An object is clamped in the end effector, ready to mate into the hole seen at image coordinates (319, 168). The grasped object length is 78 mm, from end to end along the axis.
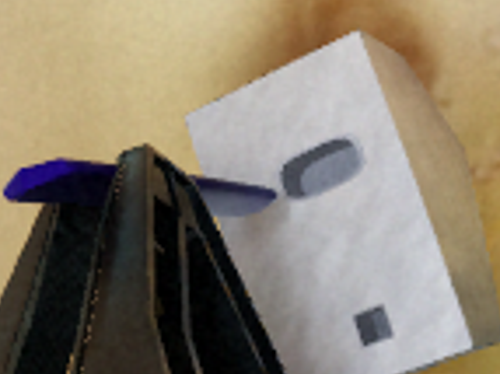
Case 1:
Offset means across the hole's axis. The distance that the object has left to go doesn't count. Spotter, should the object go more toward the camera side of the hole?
Yes

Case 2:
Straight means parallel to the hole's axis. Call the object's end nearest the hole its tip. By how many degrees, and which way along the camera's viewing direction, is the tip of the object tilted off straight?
4.1° away from the camera

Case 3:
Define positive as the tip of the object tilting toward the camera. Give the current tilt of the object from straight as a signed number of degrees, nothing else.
-4.1

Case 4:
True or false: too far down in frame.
True

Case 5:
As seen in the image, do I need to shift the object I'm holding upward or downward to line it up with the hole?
upward

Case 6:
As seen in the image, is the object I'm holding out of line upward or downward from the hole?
downward
